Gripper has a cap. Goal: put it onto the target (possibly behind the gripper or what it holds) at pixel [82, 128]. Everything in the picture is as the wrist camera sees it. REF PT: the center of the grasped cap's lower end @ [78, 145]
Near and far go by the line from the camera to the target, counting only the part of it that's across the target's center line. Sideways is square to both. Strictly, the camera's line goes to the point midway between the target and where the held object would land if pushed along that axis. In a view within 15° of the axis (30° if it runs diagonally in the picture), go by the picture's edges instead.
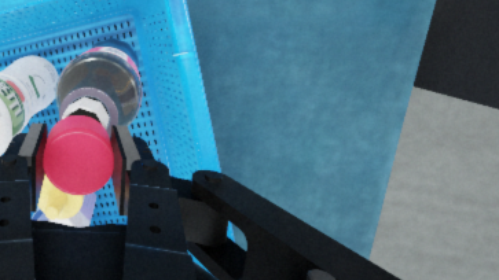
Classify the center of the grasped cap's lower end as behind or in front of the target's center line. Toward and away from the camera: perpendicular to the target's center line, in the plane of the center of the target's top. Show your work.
Leading end at [78, 145], target at [82, 128]
Gap along the axis ≈ 14.0 mm
Pushed straight on, it lands at [82, 135]
Its miss has a component of 5.9 px away from the viewer
Scale that way ≈ 1.83 px/mm
Offset = 5.9 / 1.83 = 3.2 mm
Final answer: behind

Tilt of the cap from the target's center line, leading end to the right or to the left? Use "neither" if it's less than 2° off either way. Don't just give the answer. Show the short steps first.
Leading end at [78, 145]
20 mm back along its center line: [78, 163]
If it were straight, that would be at [70, 163]
The difference has a component of 7.0 px to the right
At about 2.42 px/mm, that's 7.0 / 2.42 = 2.9 mm
Its rear end leans asin(2.9 / 20) = 8° that way, so its leading end points to the left
Final answer: left

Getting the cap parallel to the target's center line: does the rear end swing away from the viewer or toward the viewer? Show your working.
Leading end at [78, 145]
20 mm back along its center line: [78, 163]
If it were straight, that would be at [70, 163]
The difference has a component of 2.9 px toward the viewer
At about 2.19 px/mm, that's 2.9 / 2.19 = 1.3 mm
Its rear end leans asin(1.3 / 20) = 4° that way, so its leading end points away from the viewer
Final answer: away
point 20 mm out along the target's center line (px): [76, 143]
